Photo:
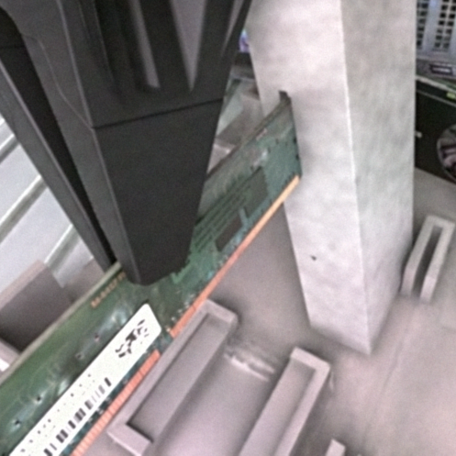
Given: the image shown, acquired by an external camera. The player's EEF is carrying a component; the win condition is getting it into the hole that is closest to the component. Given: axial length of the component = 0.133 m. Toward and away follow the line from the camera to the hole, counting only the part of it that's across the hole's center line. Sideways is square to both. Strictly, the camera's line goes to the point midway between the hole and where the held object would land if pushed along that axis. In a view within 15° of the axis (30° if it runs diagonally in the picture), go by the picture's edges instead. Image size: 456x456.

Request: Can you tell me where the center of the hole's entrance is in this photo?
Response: [290, 132]

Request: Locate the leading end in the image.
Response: [295, 138]

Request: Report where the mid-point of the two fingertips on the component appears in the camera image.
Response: [155, 272]

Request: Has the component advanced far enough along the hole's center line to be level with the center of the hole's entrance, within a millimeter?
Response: yes

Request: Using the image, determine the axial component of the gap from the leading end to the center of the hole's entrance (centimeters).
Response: 0.06

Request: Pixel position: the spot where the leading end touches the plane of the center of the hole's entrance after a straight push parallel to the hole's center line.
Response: [296, 137]

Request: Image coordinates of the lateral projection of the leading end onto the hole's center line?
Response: [289, 133]

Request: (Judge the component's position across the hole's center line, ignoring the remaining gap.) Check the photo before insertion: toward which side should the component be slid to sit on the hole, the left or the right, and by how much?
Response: The left, 2.2 mm

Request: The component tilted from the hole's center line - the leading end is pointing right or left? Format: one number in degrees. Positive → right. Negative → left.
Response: 2

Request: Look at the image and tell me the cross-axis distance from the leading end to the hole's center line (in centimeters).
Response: 0.22
